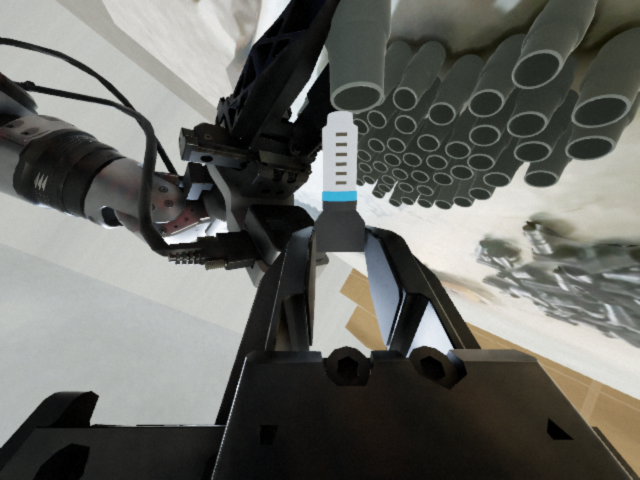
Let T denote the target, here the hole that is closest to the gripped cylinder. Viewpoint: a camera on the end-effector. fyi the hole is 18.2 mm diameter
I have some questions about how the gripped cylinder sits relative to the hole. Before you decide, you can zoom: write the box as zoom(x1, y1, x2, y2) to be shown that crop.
zoom(240, 60, 450, 270)
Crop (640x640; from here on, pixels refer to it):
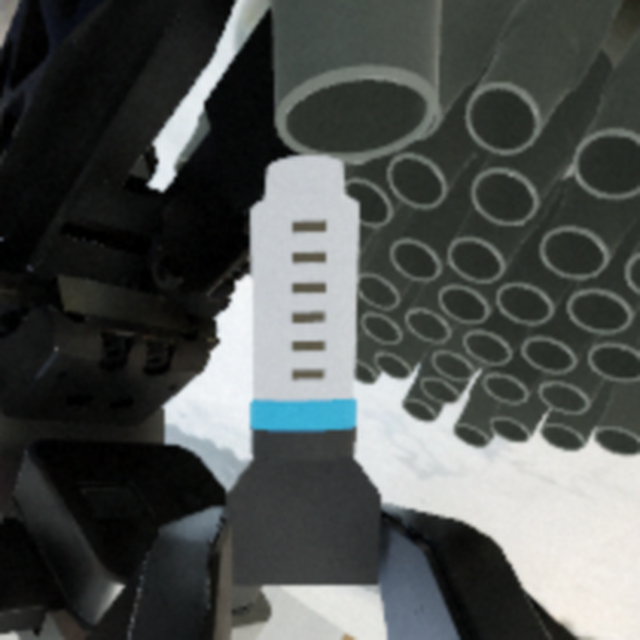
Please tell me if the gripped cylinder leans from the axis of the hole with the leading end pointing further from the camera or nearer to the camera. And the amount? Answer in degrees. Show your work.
If it were straight, the gripped cylinder would be seen about 64° from end-on
It's seen about 75° from end-on
Its back end leans 75 - 64 = 11° further from the camera, so its leading end points nearer to the camera
Final answer: Nearer, 11°
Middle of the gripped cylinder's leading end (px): [305, 167]
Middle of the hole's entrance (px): [354, 123]
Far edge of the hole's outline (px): [352, 159]
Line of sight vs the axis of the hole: 62°
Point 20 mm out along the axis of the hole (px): [355, 279]
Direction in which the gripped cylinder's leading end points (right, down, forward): [-0.02, -0.96, -0.26]
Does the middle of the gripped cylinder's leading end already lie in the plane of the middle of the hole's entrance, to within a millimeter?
No
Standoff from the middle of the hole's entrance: 5.2 mm
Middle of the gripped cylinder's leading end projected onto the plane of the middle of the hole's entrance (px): [304, 126]
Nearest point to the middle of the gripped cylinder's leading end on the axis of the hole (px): [355, 164]
